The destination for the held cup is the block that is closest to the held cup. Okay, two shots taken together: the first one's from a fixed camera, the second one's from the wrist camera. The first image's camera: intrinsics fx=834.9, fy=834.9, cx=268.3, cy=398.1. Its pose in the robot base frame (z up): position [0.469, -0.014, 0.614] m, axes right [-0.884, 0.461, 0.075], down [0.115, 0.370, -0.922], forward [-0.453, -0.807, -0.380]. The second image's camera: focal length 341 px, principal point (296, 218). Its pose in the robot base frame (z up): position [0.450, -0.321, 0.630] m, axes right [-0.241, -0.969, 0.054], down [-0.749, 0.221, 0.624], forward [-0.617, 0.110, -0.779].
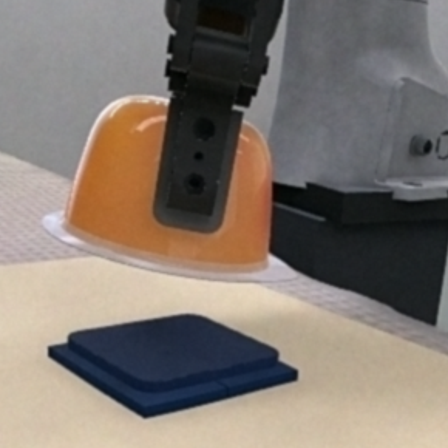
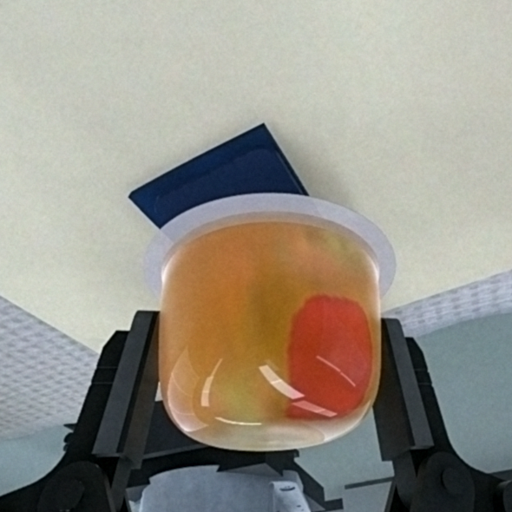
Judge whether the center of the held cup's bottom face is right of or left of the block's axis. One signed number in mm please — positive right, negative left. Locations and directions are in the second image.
10.6
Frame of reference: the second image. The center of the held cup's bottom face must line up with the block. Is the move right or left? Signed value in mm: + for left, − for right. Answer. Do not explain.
10.6
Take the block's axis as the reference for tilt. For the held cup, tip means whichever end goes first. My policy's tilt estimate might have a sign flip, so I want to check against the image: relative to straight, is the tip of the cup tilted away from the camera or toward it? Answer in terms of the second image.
The tip is tilted toward the camera.
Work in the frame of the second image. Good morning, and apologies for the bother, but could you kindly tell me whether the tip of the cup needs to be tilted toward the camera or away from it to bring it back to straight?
Away
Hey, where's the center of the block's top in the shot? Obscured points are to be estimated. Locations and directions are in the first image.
(173, 343)
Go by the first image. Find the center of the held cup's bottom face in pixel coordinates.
(172, 246)
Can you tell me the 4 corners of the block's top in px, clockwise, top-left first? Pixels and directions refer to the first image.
(58, 333), (194, 311), (289, 353), (146, 384)
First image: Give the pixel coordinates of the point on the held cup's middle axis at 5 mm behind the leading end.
(175, 233)
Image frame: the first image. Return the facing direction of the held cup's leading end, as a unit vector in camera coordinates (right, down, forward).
[-0.22, 0.91, 0.35]
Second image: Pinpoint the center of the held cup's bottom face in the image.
(270, 285)
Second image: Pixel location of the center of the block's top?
(246, 227)
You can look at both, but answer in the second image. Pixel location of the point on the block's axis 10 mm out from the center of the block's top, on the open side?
(244, 243)
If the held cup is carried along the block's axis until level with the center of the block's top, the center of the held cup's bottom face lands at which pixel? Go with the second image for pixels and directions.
(270, 227)
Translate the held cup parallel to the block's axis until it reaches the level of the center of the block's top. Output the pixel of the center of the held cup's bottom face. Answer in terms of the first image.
(170, 333)
